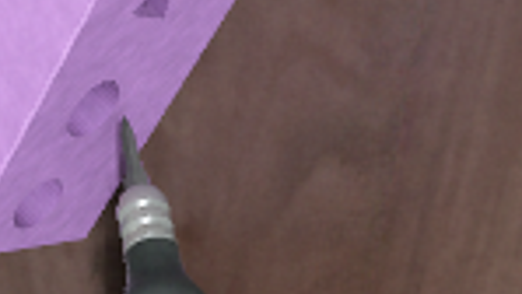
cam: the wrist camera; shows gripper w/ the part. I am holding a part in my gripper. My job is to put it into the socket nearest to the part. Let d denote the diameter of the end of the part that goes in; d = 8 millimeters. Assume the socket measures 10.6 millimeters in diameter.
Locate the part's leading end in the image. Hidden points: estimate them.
[124, 117]

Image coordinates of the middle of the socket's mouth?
[93, 109]

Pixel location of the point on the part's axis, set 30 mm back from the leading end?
[157, 282]

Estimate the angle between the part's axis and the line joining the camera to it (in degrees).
50 degrees

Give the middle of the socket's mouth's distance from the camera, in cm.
16.4 cm

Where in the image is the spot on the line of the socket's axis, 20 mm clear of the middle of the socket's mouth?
[179, 194]

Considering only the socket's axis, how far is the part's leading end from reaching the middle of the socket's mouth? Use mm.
4.6 mm

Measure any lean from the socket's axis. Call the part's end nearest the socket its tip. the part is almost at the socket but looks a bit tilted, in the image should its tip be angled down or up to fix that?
its tip should be angled down.

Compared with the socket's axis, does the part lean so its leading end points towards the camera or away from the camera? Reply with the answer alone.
away

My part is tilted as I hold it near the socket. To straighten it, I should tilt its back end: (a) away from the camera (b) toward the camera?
a

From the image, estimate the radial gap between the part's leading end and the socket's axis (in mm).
2.5 mm
